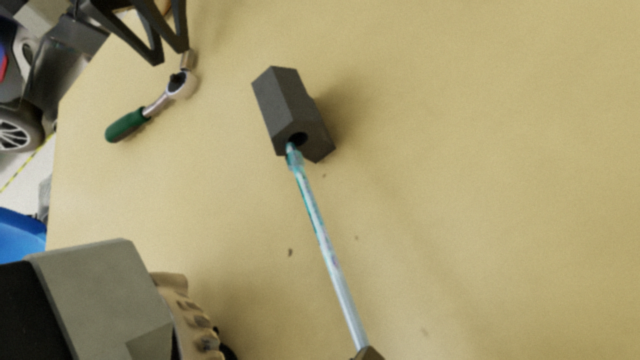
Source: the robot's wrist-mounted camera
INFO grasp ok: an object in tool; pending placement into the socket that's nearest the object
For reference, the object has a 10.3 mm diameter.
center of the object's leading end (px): (289, 144)
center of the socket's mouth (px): (298, 139)
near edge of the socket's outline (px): (295, 133)
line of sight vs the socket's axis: 51°
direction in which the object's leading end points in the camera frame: [-0.30, -0.73, 0.61]
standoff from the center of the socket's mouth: 1.8 mm
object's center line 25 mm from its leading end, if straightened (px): (301, 177)
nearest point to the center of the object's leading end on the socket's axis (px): (298, 141)

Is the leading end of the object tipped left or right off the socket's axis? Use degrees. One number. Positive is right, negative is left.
1

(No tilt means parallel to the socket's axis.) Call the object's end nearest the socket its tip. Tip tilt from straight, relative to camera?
5° away from the camera.

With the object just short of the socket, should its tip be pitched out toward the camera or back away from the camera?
Out toward the camera

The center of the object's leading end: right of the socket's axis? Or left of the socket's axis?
left

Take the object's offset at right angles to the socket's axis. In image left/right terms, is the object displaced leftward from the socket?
Yes
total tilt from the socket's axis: 6°
